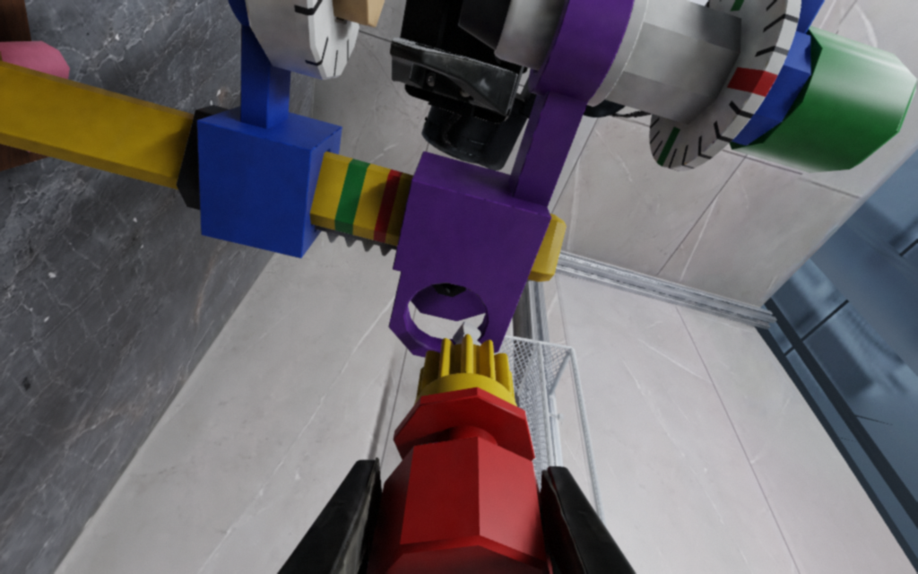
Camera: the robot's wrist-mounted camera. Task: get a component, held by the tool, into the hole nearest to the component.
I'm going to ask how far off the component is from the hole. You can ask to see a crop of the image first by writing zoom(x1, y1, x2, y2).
zoom(350, 210, 550, 410)
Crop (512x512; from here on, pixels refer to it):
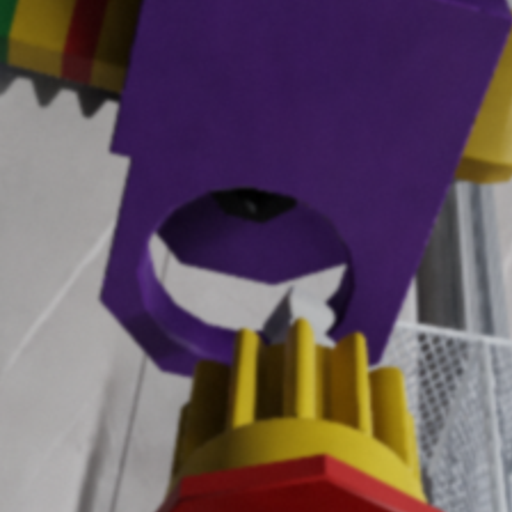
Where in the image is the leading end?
(298, 302)
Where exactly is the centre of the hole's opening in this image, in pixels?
(255, 179)
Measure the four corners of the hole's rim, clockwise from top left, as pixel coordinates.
(220, 178), (255, 149), (289, 180), (254, 209)
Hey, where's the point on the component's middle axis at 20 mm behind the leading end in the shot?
(297, 398)
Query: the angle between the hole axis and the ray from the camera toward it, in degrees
29.5
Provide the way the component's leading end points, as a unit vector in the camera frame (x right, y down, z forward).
[0.03, -0.48, 0.87]
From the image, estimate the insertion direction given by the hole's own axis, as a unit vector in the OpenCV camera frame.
[0.03, -0.50, 0.86]
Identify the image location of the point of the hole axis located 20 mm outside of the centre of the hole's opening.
(249, 248)
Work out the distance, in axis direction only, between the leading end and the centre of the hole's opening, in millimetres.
32.5
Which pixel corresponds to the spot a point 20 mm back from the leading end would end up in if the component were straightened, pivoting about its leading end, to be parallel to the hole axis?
(296, 401)
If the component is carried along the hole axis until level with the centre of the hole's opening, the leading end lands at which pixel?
(301, 182)
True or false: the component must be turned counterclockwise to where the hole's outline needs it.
False
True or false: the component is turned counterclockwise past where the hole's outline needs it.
True
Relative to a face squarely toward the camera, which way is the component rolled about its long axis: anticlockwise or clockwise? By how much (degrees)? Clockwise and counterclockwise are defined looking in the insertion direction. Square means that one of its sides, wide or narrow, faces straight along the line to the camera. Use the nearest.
31.2° clockwise
